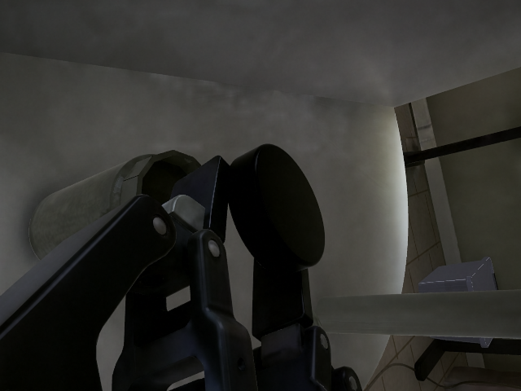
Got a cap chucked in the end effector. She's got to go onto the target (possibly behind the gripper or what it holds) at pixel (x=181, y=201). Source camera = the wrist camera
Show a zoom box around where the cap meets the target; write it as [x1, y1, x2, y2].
[100, 90, 360, 350]
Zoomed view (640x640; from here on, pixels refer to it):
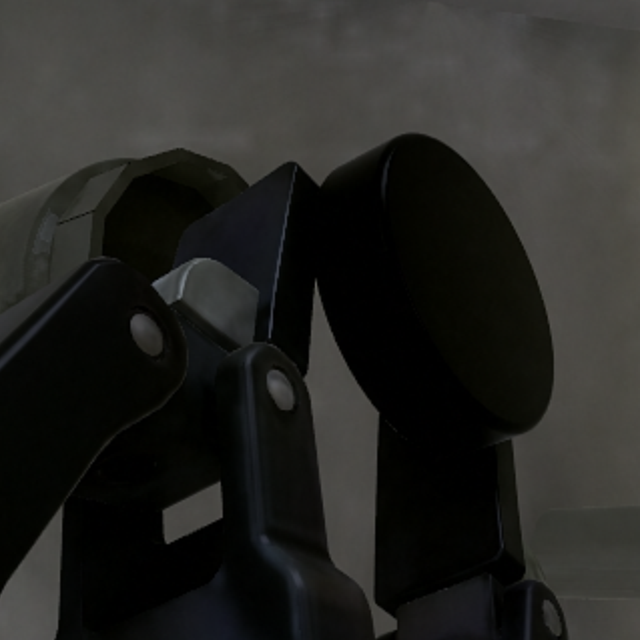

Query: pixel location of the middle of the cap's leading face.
(408, 306)

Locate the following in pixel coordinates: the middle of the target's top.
(199, 275)

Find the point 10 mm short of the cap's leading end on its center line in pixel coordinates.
(466, 281)

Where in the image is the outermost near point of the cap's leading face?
(326, 325)

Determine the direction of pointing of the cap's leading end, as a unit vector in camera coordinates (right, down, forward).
[-0.81, 0.37, 0.46]

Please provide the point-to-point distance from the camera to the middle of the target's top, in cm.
16.3 cm

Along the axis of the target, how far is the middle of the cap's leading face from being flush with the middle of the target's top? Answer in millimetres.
27.8 mm

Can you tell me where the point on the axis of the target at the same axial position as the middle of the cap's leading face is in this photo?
(329, 240)

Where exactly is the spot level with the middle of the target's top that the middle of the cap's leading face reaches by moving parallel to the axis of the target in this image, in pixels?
(278, 332)

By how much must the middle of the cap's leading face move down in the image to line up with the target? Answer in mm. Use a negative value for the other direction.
-11.6

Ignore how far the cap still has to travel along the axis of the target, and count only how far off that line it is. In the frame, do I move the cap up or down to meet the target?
up

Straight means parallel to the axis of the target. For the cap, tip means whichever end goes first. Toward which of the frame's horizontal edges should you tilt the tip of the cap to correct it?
Toward the top edge

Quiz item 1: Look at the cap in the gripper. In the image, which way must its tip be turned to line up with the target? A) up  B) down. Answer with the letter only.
A

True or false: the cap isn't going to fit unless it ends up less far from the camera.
True

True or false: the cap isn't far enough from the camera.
False

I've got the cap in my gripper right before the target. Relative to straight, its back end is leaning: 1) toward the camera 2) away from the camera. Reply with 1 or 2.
2
